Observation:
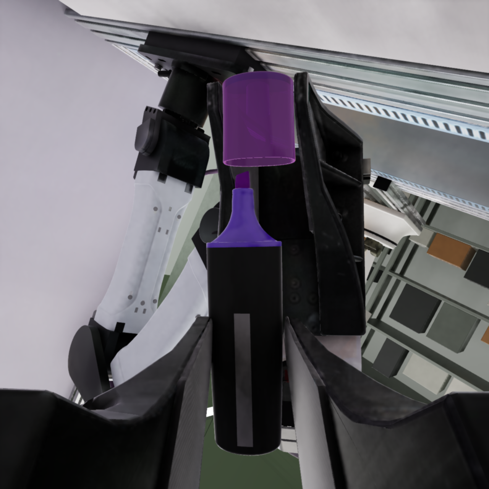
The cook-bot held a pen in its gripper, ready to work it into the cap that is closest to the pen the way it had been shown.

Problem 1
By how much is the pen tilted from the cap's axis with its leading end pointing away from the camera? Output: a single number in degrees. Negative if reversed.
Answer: 0
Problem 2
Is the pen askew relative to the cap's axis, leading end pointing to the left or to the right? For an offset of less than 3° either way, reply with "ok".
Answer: ok
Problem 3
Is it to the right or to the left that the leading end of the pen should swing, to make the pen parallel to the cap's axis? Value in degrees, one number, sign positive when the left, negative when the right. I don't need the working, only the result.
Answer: 0
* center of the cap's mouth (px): (259, 162)
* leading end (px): (242, 171)
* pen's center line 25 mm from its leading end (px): (244, 239)
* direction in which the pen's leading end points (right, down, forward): [-0.02, -1.00, 0.00]
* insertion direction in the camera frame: [-0.02, -1.00, 0.00]
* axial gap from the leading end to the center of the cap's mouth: 4 mm
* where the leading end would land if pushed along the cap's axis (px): (242, 160)
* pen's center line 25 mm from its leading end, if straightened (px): (243, 239)
